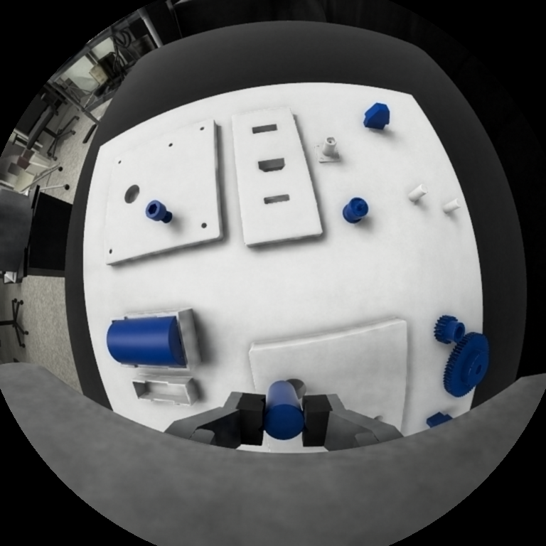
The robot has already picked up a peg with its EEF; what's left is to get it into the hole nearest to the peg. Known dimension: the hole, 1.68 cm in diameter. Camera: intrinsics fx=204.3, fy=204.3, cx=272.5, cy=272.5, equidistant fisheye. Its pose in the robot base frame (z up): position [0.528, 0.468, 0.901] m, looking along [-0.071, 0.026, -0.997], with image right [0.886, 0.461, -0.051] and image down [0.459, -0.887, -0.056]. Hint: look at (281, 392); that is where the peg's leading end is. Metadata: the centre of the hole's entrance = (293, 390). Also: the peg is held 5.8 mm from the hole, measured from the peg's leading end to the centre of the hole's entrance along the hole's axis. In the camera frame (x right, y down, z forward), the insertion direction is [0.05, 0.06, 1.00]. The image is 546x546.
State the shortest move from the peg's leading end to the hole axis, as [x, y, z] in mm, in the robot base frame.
[7.2, 2.0, 0.0]
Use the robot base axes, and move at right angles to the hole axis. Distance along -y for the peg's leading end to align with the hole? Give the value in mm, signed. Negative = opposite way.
-2.0
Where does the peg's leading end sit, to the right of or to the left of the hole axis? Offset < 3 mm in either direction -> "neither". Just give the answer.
left
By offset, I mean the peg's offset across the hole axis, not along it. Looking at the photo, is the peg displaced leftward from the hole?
Yes
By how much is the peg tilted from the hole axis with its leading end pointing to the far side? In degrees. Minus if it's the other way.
16
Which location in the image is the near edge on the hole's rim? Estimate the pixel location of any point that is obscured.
(293, 378)
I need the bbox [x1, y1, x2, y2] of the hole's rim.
[279, 378, 306, 400]
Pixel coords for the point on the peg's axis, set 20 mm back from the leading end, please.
(282, 402)
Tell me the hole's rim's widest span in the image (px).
27 px
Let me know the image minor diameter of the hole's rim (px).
22 px
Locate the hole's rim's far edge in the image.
(293, 400)
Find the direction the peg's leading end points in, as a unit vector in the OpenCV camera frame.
[0.02, 0.32, 0.95]
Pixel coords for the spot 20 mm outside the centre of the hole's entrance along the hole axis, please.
(294, 407)
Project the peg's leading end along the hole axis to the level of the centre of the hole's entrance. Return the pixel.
(281, 388)
